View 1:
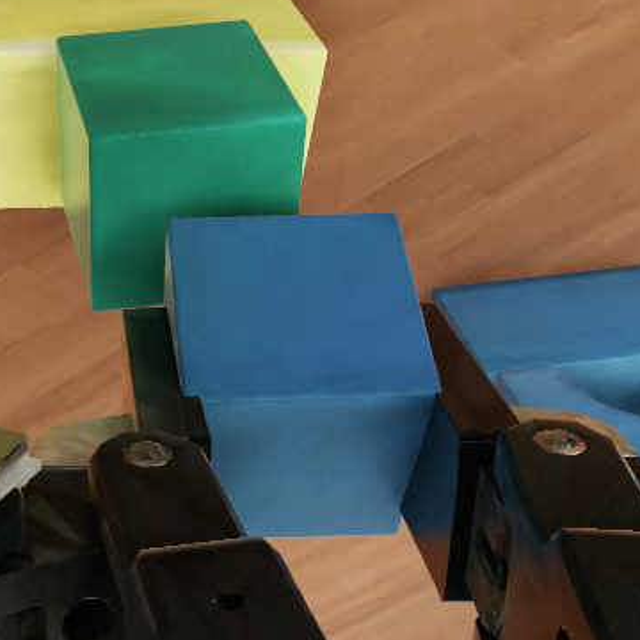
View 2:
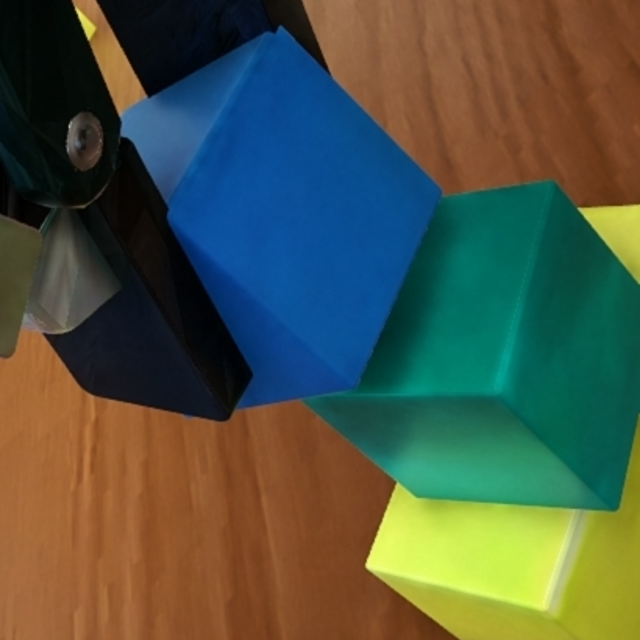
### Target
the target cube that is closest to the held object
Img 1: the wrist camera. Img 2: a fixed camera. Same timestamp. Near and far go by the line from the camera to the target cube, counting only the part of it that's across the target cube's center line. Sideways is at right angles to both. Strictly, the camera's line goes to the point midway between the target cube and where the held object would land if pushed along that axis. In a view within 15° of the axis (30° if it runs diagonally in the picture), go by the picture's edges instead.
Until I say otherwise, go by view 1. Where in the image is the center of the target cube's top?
[197, 219]
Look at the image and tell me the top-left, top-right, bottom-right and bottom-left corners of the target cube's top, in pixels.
[88, 138], [311, 115], [293, 292], [91, 315]
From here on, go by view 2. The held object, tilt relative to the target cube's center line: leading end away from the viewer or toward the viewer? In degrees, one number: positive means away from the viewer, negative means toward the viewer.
-14
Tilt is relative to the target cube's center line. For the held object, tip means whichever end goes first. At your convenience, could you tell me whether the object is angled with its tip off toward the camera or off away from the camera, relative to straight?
Toward
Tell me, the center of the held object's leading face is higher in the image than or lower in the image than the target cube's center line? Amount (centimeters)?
Lower, 1.05 cm
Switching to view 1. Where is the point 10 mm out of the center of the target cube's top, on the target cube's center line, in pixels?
[215, 262]
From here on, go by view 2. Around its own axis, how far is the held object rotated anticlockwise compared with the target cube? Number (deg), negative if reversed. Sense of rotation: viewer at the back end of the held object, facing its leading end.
1
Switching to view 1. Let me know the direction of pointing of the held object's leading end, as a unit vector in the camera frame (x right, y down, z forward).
[-0.02, -0.74, 0.67]
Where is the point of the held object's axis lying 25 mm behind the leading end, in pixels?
[296, 447]
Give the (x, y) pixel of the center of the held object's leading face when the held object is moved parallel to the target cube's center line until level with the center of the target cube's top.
[252, 252]
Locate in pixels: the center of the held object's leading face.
[271, 292]
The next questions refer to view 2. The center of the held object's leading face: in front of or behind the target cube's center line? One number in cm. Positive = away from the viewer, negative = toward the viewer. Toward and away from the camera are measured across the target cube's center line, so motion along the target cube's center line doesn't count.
0.03
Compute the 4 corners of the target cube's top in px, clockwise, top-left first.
[353, 206], [556, 175], [498, 395], [288, 395]
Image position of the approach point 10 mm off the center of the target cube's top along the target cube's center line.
[372, 245]
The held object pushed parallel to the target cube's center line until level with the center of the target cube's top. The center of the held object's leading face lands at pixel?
[353, 349]
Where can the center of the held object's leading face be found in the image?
[311, 310]
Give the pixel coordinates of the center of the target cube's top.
[417, 289]
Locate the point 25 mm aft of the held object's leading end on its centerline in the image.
[164, 176]
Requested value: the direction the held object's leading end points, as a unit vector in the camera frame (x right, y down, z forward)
[0.73, 0.62, 0.29]
